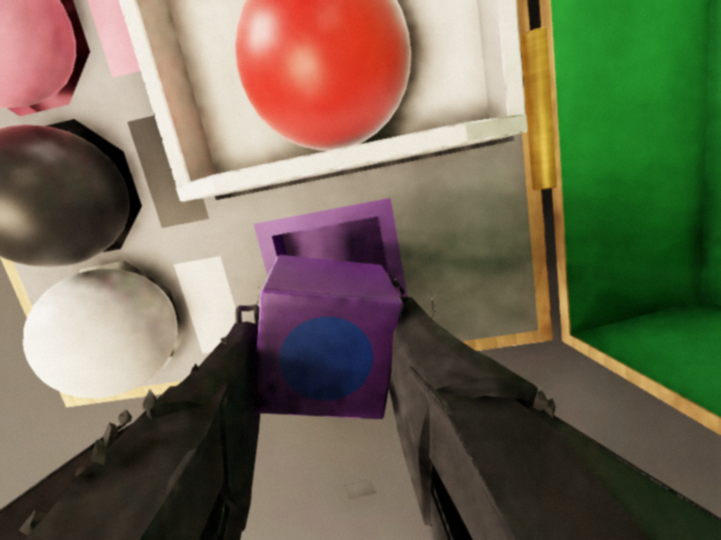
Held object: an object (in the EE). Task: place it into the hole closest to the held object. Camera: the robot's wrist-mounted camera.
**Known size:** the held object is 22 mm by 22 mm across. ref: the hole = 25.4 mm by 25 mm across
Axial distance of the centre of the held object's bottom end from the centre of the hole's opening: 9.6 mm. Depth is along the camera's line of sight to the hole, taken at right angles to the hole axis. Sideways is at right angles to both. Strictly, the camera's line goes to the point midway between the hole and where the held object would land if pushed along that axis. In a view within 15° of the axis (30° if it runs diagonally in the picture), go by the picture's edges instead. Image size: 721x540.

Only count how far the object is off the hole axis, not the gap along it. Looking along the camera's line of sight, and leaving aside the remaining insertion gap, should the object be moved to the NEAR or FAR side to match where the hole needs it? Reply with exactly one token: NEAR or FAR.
NEAR
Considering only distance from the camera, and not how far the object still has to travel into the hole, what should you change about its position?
Move it closer to the camera
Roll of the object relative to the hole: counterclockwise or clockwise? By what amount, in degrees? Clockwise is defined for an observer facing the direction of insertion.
clockwise, 17°
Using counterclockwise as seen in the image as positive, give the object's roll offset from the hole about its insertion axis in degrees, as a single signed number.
-17
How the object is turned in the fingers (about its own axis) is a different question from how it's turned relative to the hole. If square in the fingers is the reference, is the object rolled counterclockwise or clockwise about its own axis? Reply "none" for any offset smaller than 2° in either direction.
clockwise
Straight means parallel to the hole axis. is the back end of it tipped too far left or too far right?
right
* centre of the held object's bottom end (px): [325, 308]
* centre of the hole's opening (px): [334, 278]
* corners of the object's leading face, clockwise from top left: [277, 253], [383, 264], [369, 357], [270, 350]
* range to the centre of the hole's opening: 9.0 cm
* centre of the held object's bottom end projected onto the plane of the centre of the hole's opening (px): [332, 293]
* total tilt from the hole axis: 10°
